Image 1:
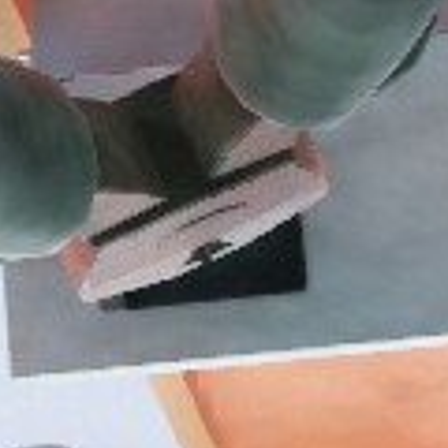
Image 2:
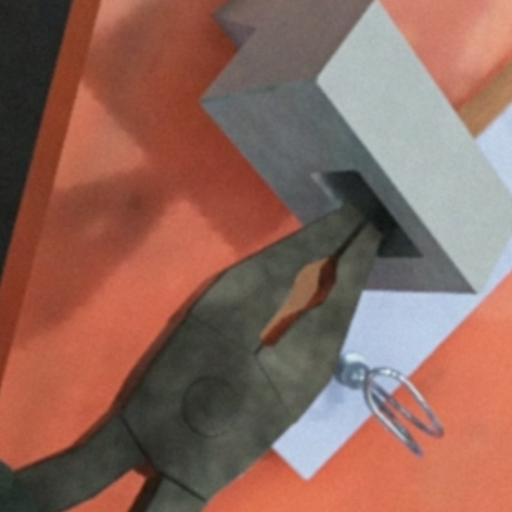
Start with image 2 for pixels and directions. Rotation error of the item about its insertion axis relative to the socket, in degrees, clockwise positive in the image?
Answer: -19
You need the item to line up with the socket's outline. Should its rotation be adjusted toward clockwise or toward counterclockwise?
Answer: It should be adjusted toward clockwise.
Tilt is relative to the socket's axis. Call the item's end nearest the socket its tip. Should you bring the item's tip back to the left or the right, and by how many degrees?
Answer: The left, 8°
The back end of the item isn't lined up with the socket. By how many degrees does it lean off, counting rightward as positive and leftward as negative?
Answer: -8°
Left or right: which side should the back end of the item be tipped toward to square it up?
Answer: Right
